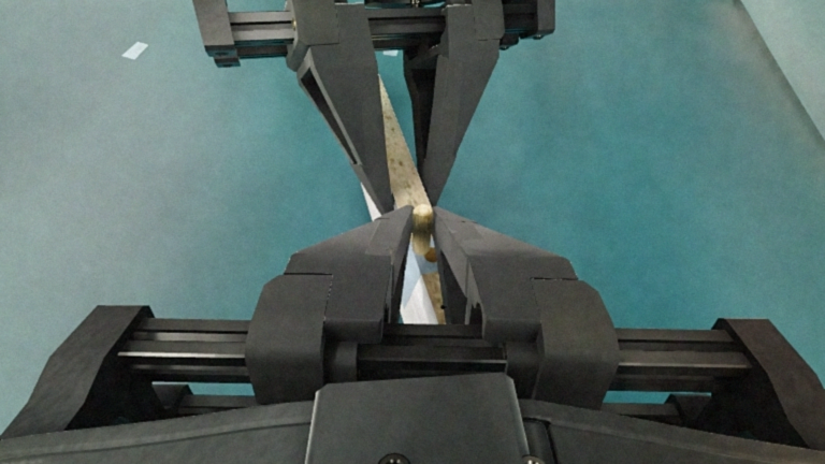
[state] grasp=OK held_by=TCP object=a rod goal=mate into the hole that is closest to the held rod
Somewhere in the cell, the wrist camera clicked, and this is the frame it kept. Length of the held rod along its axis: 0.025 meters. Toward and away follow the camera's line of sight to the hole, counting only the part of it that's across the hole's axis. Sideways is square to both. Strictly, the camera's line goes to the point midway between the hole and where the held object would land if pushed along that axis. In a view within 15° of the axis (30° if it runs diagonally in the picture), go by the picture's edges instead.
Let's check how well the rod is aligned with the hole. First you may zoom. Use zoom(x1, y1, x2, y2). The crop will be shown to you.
zoom(370, 170, 480, 280)
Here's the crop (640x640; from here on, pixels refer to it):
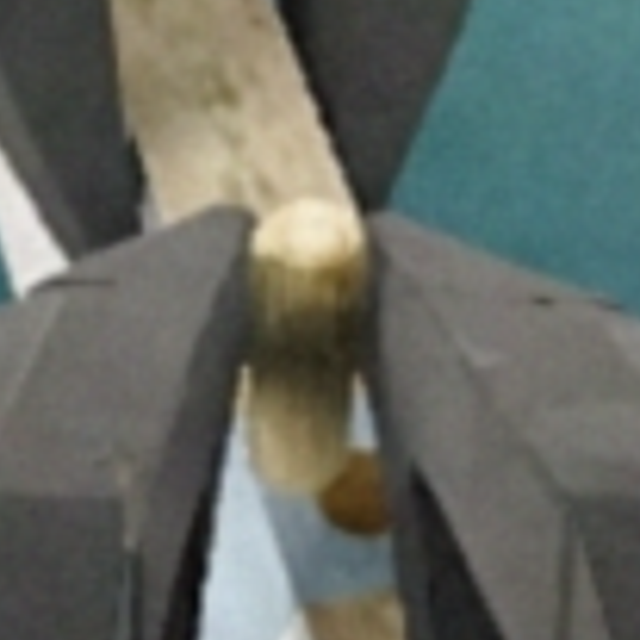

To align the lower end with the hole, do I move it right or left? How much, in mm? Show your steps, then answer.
Lower end at [296, 461], hole at [361, 492]
Gap along the axis ≈ 6.8 mm
Pushed straight in, it lands at [280, 504]
Its miss has a component of 71.5 px left
Scale that way ≈ 12.81 px/mm
Offset = 71.5 / 12.81 = 5.6 mm
Answer: 5.6 mm right

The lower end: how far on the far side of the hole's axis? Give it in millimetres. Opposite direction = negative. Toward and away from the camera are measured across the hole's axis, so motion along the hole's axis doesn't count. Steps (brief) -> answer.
Lower end at [296, 461], hole at [361, 492]
Gap along the axis ≈ 6.8 mm
Pushed straight in, it lands at [280, 504]
Its miss has a component of 41.6 px toward the camera
Scale that way ≈ 10.97 px/mm
Offset = 41.6 / 10.97 = 3.8 mm
Answer: -3.8

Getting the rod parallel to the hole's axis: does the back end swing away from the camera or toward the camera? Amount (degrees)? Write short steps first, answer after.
Lower end at [296, 461]
20 mm back along its center line: [308, 282]
If it were straight, that would be at [349, 317]
The difference has a component of 20.8 px away from the camera
At about 11.84 px/mm, that's 20.8 / 11.84 = 1.8 mm
Its back end leans asin(1.8 / 20) = 5° that way, so its lower end points toward the camera
Answer: 5 degrees toward

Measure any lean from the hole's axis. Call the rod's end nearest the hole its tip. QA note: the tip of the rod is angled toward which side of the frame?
Right

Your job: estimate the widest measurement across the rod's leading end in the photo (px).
105

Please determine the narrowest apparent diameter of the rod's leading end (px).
82

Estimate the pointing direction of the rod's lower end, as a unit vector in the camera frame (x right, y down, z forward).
[-0.03, 0.65, 0.76]

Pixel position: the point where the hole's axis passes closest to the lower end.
[380, 449]
